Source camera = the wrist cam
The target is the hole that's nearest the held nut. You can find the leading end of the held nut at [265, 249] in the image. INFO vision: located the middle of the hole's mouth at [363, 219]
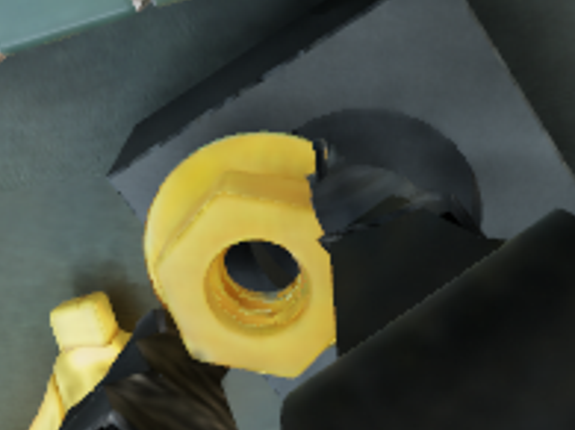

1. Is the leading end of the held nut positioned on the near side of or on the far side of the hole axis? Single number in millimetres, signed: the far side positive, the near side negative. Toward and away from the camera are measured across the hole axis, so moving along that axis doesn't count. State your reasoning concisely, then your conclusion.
Leading end at [265, 249], hole at [363, 219]
Gap along the axis ≈ 12.5 mm
Pushed straight in, it lands at [268, 212]
Its miss has a component of 10.2 px to the near side
Scale that way ≈ 5.9 px/mm
Offset = 10.2 / 5.9 = 1.7 mm
=> -1.7
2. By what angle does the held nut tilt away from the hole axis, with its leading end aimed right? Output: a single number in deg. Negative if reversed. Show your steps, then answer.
Leading end at [265, 249]
10 mm back along its center line: [259, 280]
If it were straight, that would be at [262, 285]
The difference has a component of 2.9 px left
At about 7.7 px/mm, that's 2.9 / 7.7 = 0.4 mm
Its back end leans asin(0.4 / 10) = 2° that way, so its leading end points right
=> 2
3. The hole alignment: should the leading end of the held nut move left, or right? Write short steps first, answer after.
Leading end at [265, 249], hole at [363, 219]
Gap along the axis ≈ 12.5 mm
Pushed straight in, it lands at [268, 212]
Its miss has a component of 94.3 px left
Scale that way ≈ 6.52 px/mm
Offset = 94.3 / 6.52 = 14.5 mm
=> Right
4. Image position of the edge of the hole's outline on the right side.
[482, 216]
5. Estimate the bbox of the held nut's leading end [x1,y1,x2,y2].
[145, 132, 388, 357]
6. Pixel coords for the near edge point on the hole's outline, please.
[361, 108]
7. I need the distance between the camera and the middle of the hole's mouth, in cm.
13.4 cm
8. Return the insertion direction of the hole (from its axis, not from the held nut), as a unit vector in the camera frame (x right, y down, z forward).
[0.06, -0.35, 0.94]
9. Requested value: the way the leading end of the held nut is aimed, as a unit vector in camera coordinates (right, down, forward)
[0.10, -0.28, 0.95]
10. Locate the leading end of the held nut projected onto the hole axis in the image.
[369, 258]
